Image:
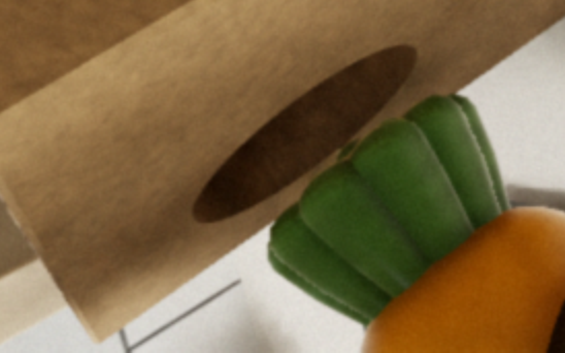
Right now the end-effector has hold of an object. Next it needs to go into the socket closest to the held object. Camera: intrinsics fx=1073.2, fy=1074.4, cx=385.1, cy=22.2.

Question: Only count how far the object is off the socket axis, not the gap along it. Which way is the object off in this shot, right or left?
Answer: It's off to the right.
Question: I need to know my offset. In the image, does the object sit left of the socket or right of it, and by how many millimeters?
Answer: Right of it, 2 mm
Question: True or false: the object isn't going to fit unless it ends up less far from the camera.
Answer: True
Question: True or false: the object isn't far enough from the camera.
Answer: False
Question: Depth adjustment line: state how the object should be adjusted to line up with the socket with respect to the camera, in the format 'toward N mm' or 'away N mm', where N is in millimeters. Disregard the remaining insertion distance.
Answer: toward 6 mm
